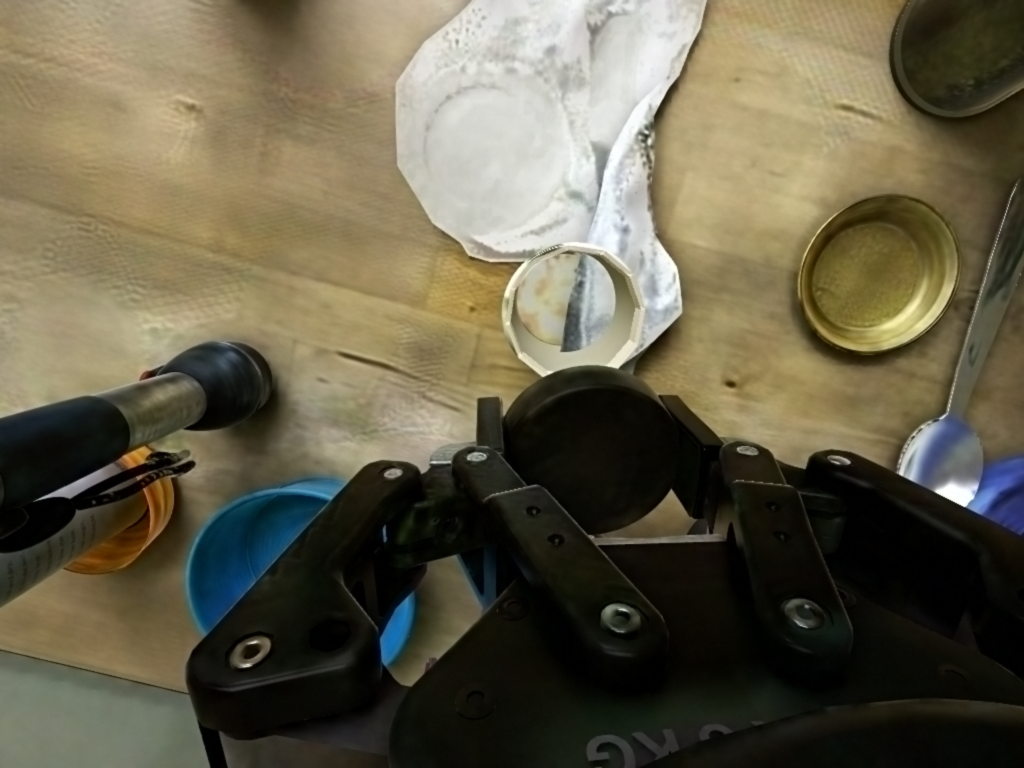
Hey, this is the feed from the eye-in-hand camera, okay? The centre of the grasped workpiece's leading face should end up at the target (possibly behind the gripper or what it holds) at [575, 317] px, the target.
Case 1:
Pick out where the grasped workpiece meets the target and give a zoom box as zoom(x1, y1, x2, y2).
zoom(260, 90, 840, 670)
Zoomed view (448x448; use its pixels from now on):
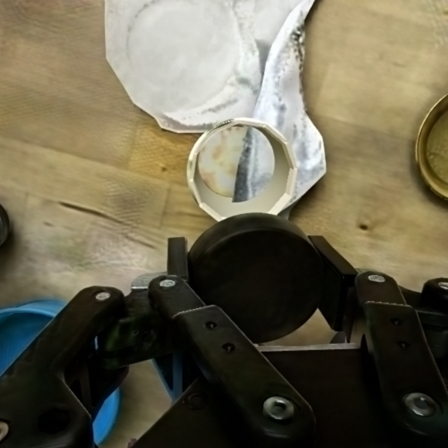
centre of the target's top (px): (243, 175)
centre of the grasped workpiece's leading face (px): (249, 271)
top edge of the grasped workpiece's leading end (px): (255, 210)
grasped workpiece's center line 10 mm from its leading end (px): (255, 286)
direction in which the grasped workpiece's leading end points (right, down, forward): [-0.07, -0.44, 0.90]
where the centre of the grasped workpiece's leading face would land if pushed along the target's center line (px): (245, 256)
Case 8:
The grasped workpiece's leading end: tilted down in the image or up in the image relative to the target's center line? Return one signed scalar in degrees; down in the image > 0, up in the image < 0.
-14.0
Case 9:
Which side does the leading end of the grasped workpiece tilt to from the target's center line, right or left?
left
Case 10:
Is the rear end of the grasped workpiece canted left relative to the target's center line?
no
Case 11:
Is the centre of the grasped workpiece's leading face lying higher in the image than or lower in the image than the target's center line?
lower
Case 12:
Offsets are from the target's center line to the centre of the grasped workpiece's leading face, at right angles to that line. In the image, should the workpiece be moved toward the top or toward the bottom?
Top
